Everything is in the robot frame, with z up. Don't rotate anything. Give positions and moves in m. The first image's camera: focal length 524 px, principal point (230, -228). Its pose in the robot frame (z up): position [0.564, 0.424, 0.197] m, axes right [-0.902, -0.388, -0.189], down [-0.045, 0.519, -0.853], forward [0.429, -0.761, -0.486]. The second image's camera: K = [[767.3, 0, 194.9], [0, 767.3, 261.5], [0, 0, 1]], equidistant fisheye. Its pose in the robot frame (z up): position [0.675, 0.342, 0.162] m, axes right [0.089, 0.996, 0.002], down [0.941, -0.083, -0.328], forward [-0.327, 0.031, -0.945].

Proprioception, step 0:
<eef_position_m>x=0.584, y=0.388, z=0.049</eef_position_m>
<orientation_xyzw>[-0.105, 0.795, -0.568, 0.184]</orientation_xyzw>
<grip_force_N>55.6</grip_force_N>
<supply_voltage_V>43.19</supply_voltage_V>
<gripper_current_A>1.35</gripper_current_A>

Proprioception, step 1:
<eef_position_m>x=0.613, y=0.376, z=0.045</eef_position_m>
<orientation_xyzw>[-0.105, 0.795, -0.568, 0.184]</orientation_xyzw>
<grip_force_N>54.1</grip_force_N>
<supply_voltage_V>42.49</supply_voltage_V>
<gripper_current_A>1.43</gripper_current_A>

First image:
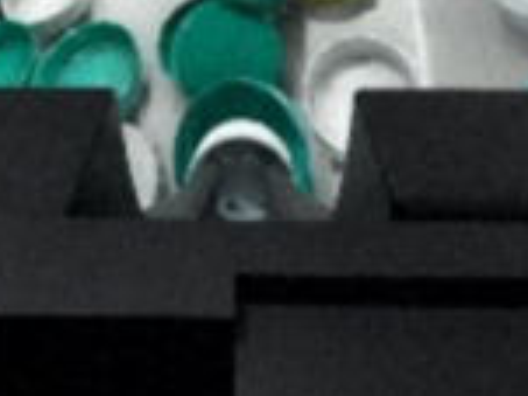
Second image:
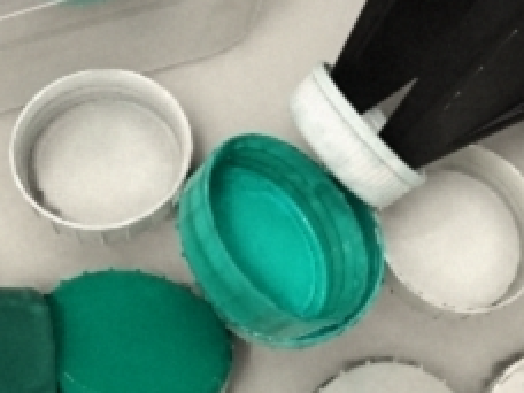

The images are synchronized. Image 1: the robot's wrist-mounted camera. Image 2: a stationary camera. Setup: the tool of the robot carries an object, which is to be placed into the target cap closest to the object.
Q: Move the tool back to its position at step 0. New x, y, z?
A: x=0.584, y=0.388, z=0.049
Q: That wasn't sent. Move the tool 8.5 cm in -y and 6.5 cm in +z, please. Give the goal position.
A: x=0.613, y=0.291, z=0.110
